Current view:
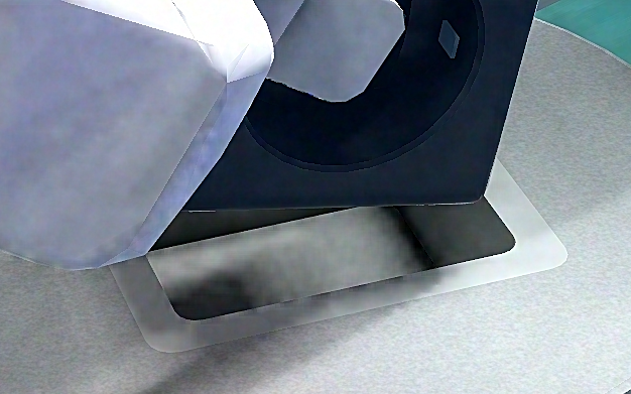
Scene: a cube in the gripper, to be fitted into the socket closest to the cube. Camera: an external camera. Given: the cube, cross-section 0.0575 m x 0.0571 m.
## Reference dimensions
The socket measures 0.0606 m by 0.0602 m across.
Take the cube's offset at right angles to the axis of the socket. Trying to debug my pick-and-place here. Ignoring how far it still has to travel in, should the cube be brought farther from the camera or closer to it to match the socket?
Farther
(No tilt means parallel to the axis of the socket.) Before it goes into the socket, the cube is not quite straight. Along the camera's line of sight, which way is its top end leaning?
Away from the camera
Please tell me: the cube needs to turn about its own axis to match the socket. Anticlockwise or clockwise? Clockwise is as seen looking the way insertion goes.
Anticlockwise
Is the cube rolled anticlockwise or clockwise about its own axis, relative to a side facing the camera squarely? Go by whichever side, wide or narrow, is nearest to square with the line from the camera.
Anticlockwise
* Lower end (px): [273, 125]
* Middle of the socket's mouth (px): [294, 189]
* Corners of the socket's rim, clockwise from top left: [85, 134], [393, 72], [523, 249], [179, 325]
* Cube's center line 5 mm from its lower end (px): [278, 100]
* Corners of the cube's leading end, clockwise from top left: [82, 45], [370, 44], [478, 210], [160, 220]
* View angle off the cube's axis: 60°
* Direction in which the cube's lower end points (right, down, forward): [-0.14, 0.80, 0.58]
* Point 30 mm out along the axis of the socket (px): [292, 42]
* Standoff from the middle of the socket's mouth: 0.016 m
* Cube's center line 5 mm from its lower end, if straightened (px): [273, 100]
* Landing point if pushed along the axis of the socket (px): [275, 203]
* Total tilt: 11°
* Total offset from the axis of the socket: 0.005 m
